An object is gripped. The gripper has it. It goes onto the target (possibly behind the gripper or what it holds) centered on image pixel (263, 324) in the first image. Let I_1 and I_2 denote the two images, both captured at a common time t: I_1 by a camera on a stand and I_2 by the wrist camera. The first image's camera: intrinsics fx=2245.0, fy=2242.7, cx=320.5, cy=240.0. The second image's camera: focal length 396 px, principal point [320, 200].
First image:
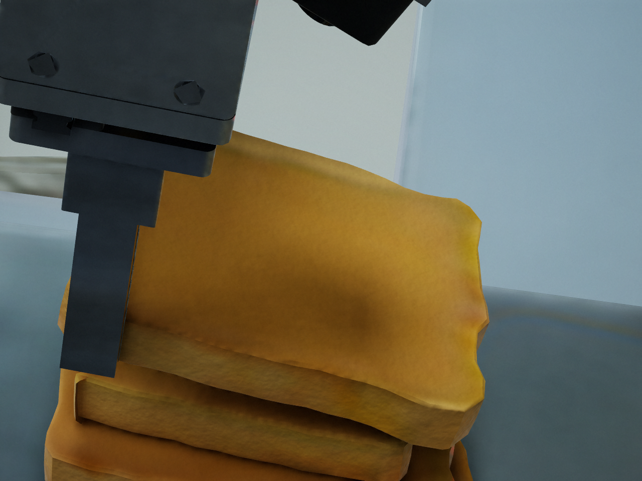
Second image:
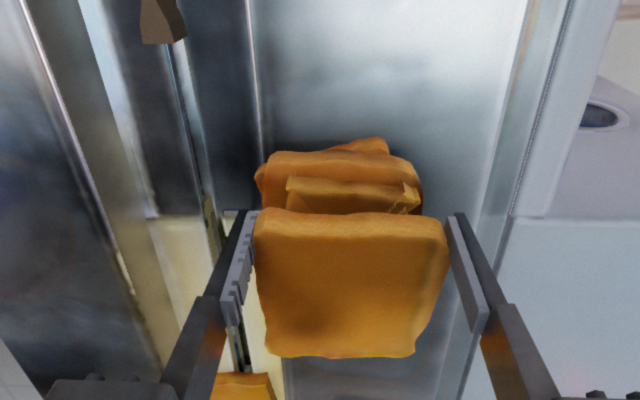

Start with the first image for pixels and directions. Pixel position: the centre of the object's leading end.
[283, 294]
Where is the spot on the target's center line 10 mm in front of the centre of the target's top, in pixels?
[266, 291]
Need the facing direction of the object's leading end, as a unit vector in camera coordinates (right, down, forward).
[-0.25, 0.74, 0.63]
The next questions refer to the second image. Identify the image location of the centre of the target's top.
[347, 260]
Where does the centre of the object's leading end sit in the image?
[345, 283]
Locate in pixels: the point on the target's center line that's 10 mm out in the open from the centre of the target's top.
[347, 275]
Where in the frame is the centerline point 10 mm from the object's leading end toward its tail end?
[345, 302]
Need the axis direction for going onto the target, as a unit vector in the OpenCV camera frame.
[0.05, -0.53, 0.85]
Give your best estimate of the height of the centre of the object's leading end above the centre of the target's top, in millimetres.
10.9 mm
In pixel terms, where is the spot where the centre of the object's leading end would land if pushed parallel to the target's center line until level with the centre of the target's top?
[344, 266]
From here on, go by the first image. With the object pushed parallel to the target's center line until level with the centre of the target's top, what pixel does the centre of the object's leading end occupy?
[279, 329]
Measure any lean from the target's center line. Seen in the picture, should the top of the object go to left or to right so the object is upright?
left
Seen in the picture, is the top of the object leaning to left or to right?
right
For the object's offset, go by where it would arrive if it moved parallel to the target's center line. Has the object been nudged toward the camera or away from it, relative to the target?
Toward it
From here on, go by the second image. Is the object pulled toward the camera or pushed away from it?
pushed
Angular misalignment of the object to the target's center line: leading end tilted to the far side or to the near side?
Near side
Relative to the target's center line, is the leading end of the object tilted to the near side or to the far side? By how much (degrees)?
Near side, 9 degrees
